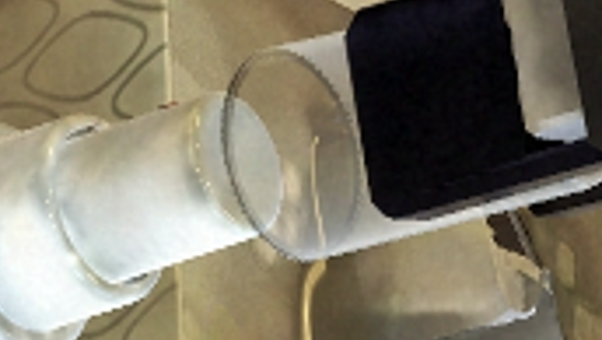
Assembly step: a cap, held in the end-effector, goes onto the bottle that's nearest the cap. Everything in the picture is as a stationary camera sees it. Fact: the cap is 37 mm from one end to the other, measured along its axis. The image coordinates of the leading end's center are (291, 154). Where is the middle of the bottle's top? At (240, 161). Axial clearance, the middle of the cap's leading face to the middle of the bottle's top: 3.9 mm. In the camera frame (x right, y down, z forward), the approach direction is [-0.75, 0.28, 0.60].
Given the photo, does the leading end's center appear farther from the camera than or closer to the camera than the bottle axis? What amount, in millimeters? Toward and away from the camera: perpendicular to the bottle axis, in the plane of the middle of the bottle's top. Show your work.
Leading end at (291, 154), bottle at (240, 161)
Gap along the axis ≈ 3.9 mm
Pushed straight on, it lands at (262, 164)
Its miss has a component of 19.3 px farther from the camera
Scale that way ≈ 5.21 px/mm
Offset = 19.3 / 5.21 = 3.7 mm
So: farther, 3.7 mm
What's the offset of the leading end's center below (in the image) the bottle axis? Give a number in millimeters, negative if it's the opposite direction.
1.1
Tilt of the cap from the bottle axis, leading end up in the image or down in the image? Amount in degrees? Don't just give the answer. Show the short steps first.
Leading end at (291, 154)
10 mm back along its center line: (364, 136)
If it were straight, that would be at (366, 127)
The difference has a component of 7.7 px down in the image
At about 9.54 px/mm, that's 7.7 / 9.54 = 0.8 mm
Its back end leans asin(0.8 / 10) = 5° that way, so its leading end points up in the image
So: up, 5°
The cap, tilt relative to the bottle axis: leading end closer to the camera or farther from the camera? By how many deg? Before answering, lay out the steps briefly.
Leading end at (291, 154)
10 mm back along its center line: (364, 136)
If it were straight, that would be at (366, 127)
The difference has a component of 4.0 px closer to the camera
At about 5.11 px/mm, that's 4.0 / 5.11 = 0.8 mm
Its back end leans asin(0.8 / 10) = 5° that way, so its leading end points farther from the camera
So: farther, 5°
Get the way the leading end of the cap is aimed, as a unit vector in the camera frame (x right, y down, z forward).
[-0.73, 0.19, 0.66]
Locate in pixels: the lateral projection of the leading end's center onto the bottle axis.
(269, 150)
